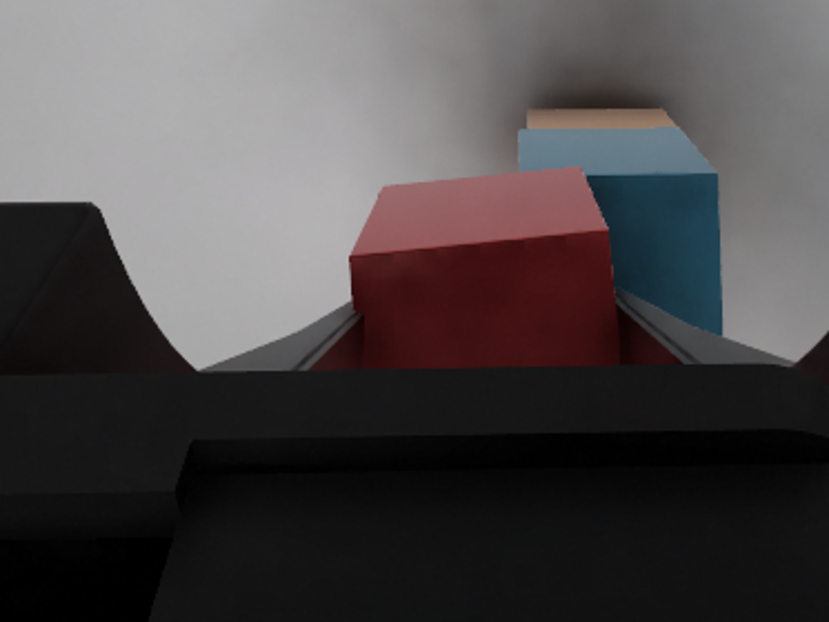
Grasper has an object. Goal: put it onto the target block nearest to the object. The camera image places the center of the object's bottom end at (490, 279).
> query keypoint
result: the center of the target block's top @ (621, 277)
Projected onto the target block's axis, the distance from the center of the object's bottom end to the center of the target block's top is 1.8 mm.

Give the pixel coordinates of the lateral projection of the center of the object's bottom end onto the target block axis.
(622, 280)
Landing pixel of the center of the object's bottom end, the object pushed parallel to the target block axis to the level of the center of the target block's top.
(491, 275)
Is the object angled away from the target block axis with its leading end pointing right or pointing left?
left
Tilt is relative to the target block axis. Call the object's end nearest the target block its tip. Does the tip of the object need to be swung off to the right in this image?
Yes.
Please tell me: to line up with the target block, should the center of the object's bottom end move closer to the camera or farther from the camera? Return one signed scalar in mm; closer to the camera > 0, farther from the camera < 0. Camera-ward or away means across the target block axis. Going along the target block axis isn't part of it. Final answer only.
-3.1
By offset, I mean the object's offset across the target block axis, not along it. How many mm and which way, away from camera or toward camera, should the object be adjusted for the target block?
3.1 mm away from the camera.
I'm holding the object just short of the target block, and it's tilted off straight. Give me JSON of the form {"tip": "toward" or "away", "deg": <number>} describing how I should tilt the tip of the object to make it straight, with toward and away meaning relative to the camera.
{"tip": "toward", "deg": 1.8}
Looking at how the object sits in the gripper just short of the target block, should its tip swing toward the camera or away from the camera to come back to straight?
Its tip should swing 1.8° toward the camera.
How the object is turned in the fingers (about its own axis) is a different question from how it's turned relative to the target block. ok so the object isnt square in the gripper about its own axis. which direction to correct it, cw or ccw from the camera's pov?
cw
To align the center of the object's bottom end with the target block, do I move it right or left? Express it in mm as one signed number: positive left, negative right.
-25.6
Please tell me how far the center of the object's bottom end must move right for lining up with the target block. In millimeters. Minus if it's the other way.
25.6
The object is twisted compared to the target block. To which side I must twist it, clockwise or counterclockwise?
Clockwise
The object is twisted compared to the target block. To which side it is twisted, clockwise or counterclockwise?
Counterclockwise
